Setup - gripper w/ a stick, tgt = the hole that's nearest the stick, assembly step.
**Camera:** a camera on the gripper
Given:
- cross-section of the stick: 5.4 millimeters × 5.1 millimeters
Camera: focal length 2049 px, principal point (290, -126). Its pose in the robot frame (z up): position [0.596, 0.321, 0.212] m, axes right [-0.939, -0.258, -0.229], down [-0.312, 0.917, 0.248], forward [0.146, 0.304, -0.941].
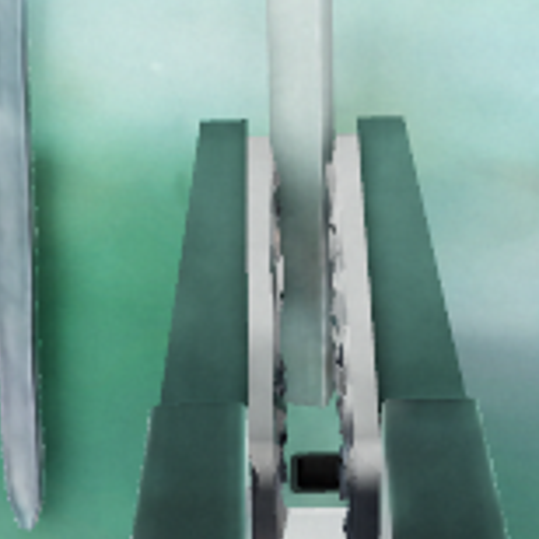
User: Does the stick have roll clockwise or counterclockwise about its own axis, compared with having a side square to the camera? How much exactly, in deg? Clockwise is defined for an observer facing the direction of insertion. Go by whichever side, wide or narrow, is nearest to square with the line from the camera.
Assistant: Hard to tell from this view: probably between 29° clockwise and 1° clockwise. A closer look or another angle would help.
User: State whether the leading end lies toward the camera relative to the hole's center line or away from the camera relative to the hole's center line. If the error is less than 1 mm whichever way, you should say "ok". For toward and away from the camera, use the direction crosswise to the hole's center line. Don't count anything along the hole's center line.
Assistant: ok
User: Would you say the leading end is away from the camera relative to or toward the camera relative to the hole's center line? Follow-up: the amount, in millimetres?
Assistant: toward, 0.3 mm
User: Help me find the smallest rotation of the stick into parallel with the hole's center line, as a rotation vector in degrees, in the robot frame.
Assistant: [3, 1, 1]
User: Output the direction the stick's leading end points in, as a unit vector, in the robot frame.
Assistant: [-0.28, 0.96, -0.05]
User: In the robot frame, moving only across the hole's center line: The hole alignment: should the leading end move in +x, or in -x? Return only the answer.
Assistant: -x
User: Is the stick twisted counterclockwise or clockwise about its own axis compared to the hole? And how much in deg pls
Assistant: Unclear from this view: probably between 30° clockwise and 1° clockwise. I'd look again from closer, or from another side.
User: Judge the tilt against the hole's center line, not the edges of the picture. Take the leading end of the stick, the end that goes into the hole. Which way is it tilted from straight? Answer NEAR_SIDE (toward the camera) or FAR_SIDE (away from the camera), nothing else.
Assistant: FAR_SIDE
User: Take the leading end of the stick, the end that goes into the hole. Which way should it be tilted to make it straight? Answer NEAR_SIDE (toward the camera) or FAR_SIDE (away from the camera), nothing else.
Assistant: NEAR_SIDE
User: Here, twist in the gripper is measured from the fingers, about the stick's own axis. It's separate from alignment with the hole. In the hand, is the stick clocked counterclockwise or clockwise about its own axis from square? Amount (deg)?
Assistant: Can't tell exactly from this view: somewhere between 34° clockwise and 6° clockwise. A closer look or another angle would help.
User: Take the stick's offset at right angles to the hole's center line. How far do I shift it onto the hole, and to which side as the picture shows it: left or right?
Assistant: 1.6 mm to the right
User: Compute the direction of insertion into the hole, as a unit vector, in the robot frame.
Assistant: [-0.29, 0.96, 0.00]
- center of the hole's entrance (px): (326, 472)
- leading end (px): (308, 392)
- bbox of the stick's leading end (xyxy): [275, 374, 340, 410]
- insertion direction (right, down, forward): [0.03, 0.97, 0.25]
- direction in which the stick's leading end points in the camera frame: [0.02, 0.95, 0.30]
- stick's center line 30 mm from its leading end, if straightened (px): (300, 103)
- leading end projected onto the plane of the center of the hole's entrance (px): (310, 474)
